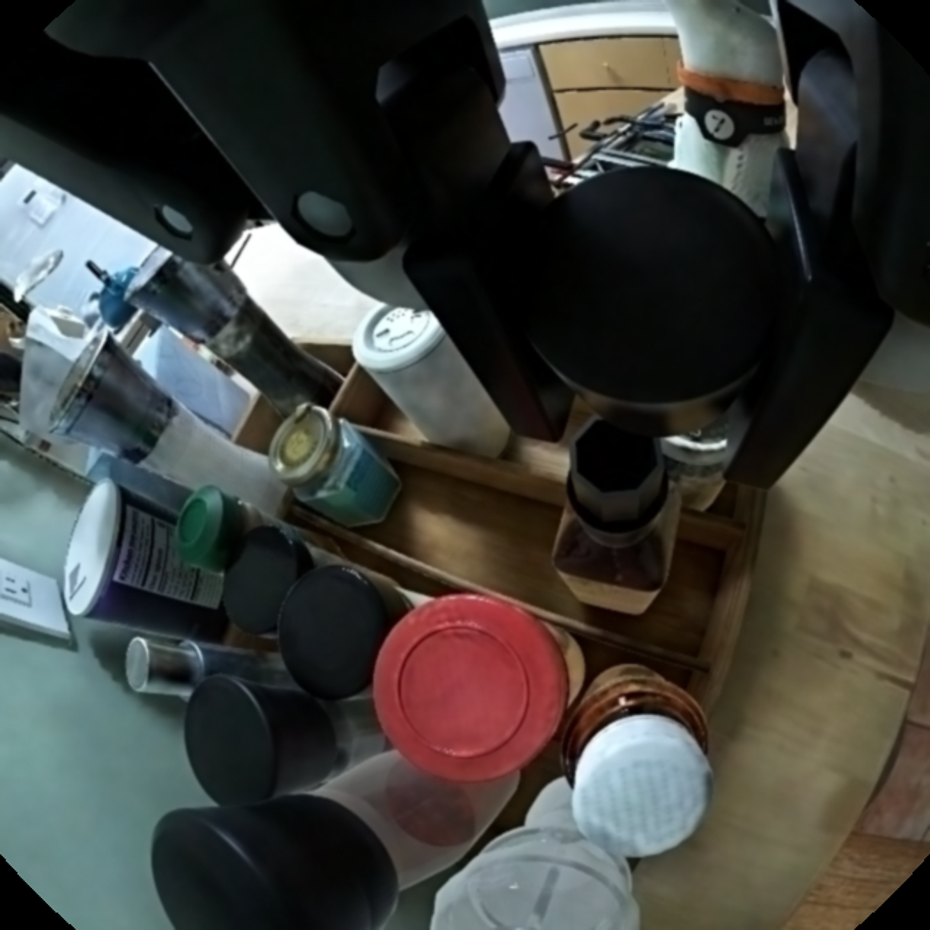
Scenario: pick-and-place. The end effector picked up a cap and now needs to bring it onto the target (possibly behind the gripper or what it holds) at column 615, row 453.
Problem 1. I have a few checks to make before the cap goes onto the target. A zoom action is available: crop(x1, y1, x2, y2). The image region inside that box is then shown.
crop(370, 70, 930, 630)
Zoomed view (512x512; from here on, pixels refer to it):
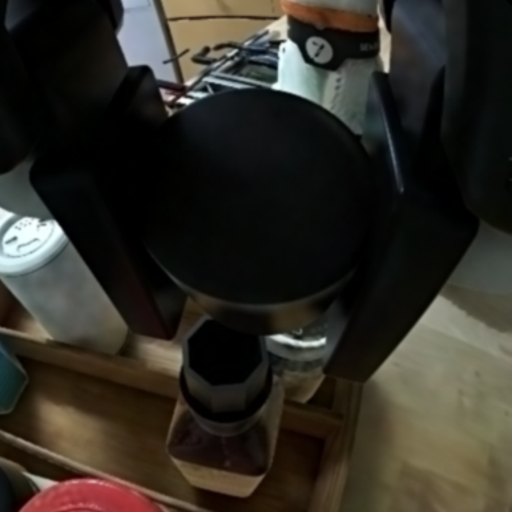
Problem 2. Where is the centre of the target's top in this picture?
(224, 349)
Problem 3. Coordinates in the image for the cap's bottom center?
(262, 248)
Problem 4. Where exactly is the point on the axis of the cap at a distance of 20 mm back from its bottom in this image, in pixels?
(253, 176)
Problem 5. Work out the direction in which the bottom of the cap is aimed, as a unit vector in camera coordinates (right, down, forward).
[0.45, 0.10, 0.89]
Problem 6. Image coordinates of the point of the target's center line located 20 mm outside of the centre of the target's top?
(221, 302)
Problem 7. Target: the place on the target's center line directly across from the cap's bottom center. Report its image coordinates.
(215, 242)
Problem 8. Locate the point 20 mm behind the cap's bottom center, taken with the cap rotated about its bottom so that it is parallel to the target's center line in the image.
(260, 133)
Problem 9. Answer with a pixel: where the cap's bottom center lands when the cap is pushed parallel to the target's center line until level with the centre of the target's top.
(254, 356)
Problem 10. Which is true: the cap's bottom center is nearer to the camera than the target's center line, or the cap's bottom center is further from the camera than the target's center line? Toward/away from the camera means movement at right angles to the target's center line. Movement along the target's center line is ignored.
nearer
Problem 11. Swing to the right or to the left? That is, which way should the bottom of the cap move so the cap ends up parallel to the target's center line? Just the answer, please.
left
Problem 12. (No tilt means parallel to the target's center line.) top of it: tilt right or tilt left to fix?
right
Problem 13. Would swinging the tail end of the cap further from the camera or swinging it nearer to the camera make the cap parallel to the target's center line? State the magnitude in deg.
further, 18.8°
